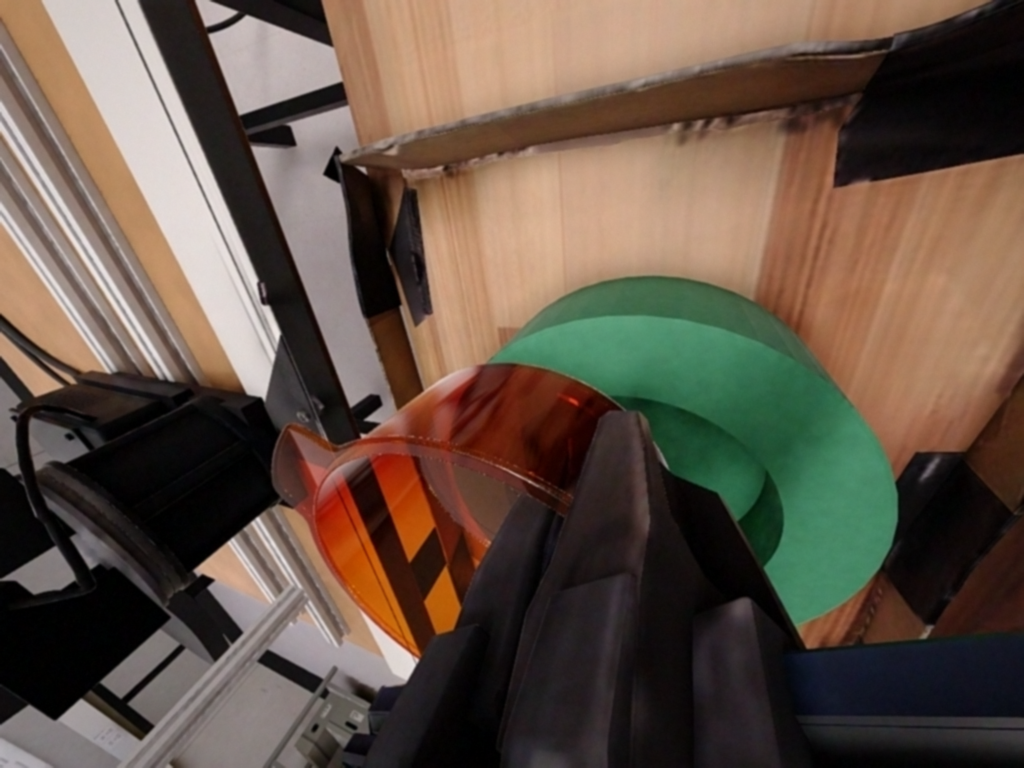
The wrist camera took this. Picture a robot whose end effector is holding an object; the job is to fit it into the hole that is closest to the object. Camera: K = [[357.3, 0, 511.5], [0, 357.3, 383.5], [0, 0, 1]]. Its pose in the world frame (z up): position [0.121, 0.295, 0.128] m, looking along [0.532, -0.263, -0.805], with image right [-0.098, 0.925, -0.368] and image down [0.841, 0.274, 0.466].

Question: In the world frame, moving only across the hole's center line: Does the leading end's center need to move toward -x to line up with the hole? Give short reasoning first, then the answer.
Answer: Move to the right ≈ 28.9 mm, along [0.01, 1.00, 0.00]
Move further from the camera ≈ 10.1 mm, along [1.00, -0.01, 0.00]
x: 28.9 × 0.01 + 10.1 × 1.0 = 10.4 mm
Answer: No

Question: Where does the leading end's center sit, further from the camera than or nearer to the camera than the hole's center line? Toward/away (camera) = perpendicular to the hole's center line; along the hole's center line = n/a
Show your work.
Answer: Leading end at x=529, y=480, hole at x=623, y=509
Gap along the axis ≈ 12.0 mm
Pushed straight in, it lands at x=541, y=455
Its miss has a component of 23.0 px nearer to the camera
Scale that way ≈ 2.27 px/mm
Offset = 23.0 / 2.27 = 10.1 mm
Answer: Nearer

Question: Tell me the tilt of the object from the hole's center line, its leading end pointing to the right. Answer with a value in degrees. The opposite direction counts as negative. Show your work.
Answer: Leading end at x=529, y=480
10 mm back along its center line: x=517, y=505
If it were straight, that would be at x=517, y=505
The difference has a component of 0.2 px to the right
At about 3.68 px/mm, that's 0.2 / 3.68 = 0.1 mm
Its back end leans asin(0.1 / 10) = 1° that way, so its leading end points to the left
Answer: -1

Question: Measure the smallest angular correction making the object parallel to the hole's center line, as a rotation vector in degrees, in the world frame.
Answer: [0, 0, 0]

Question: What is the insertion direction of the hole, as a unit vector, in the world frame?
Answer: [0.00, 0.00, -1.00]

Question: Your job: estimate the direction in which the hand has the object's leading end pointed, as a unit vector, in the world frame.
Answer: [0.00, 0.00, -1.00]

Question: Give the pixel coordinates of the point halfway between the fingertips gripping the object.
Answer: x=625, y=466

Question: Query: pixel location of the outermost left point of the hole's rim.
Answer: x=503, y=464

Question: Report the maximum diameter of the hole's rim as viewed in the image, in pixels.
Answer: 286

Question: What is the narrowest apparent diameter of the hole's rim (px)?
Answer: 190

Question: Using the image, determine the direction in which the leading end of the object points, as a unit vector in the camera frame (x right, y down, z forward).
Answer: [0.36, -0.47, 0.81]
